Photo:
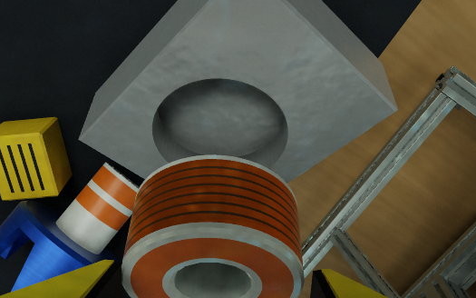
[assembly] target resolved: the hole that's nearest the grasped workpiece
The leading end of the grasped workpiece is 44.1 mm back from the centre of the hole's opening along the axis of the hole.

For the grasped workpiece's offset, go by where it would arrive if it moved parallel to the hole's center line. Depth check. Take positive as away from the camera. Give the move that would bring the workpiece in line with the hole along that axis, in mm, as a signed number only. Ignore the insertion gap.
+11.1
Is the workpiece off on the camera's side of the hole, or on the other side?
the camera's side
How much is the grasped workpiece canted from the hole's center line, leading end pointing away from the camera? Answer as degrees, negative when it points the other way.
-0.5
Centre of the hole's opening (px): (220, 135)
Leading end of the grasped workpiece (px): (216, 211)
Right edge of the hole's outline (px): (287, 140)
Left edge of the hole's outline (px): (152, 131)
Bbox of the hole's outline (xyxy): [152, 78, 288, 182]
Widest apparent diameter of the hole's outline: 136 px
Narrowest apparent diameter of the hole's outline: 103 px
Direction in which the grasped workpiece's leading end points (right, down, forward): [0.02, -0.73, 0.69]
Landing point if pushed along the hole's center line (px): (222, 111)
